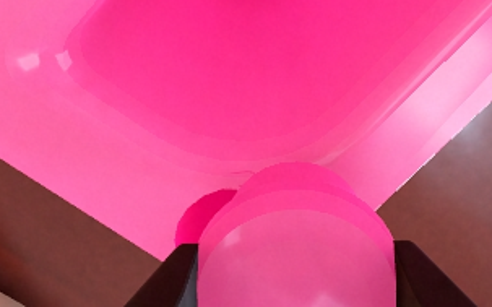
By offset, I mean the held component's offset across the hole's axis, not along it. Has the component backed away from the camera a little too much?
No

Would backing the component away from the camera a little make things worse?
No

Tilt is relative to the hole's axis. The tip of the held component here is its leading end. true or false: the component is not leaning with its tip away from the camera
false

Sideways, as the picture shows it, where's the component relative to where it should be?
Too far right
